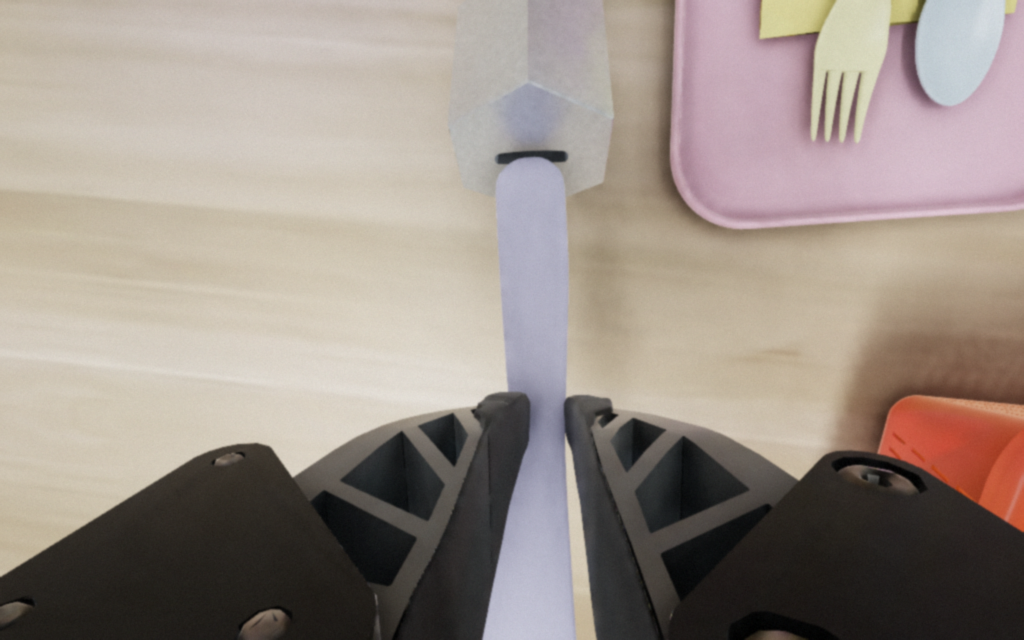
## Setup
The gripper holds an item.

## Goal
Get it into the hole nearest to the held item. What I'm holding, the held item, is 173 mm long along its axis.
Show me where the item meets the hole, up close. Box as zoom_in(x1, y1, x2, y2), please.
zoom_in(370, 80, 710, 420)
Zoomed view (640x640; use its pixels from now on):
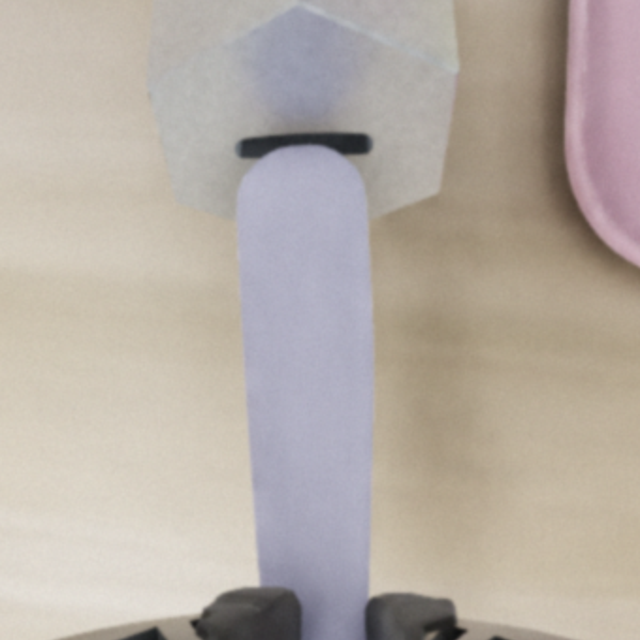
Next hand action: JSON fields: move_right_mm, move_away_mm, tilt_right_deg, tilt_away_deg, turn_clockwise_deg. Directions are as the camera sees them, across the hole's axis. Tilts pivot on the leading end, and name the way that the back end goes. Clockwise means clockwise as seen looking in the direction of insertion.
{"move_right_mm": 0.2, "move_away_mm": 2.5, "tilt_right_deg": 0, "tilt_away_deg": 0, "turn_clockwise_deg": 0}
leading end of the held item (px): (302, 148)
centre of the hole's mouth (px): (303, 145)
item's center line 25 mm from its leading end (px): (302, 282)
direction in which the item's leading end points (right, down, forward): [0.01, -0.92, 0.39]
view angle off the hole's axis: 48°
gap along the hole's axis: 3 mm
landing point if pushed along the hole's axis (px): (302, 133)
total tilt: 0°
